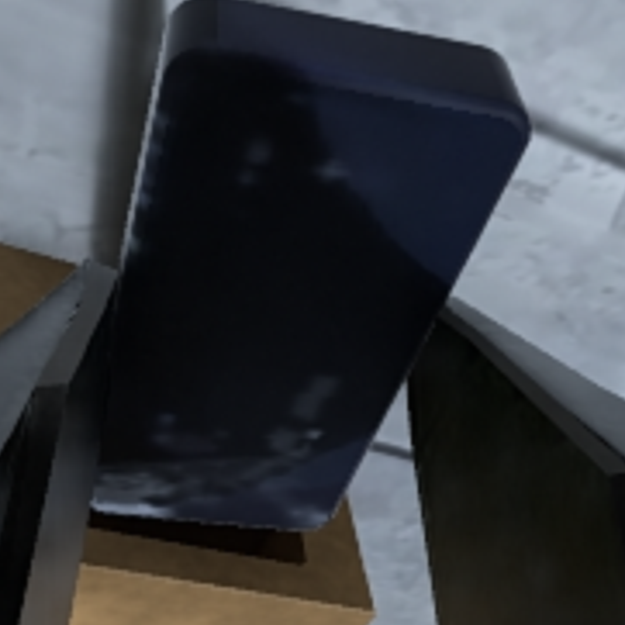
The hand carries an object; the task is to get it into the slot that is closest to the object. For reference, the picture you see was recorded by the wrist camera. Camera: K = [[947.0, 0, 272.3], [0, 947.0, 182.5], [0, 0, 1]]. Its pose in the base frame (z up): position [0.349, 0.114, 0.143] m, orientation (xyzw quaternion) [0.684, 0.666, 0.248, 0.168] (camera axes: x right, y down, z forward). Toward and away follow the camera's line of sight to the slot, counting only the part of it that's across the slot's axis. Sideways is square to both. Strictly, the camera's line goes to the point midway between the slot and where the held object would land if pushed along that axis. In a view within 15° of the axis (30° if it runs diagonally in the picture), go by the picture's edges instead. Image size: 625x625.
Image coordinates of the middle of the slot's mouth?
(191, 509)

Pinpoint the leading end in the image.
(204, 489)

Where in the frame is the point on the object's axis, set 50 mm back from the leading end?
(277, 280)

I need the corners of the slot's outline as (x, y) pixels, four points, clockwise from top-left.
(73, 451), (294, 497), (307, 566), (70, 524)

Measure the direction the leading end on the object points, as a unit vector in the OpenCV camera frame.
[-0.24, 0.75, 0.62]

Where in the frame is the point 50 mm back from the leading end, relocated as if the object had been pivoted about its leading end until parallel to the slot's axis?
(353, 267)

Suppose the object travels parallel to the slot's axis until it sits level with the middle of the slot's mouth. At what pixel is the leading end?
(192, 507)

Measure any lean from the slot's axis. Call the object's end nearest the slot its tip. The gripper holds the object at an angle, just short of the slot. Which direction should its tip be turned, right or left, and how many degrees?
Left, 8 degrees

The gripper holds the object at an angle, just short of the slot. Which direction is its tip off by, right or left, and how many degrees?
Right, 8 degrees

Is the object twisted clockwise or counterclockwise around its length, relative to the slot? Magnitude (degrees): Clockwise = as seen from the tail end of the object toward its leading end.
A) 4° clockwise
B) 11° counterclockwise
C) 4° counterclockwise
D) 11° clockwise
A

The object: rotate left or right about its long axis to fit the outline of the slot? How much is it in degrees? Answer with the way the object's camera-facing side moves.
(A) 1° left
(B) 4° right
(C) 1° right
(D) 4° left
B

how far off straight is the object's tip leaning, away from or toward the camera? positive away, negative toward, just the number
+13°

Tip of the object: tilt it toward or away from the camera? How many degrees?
Toward, 13°

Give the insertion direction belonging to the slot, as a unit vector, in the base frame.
[0.90, -0.44, 0.00]

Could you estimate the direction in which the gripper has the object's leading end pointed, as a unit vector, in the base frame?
[0.97, -0.21, -0.12]

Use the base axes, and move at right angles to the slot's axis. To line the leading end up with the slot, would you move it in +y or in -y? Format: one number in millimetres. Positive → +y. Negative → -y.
-0.1
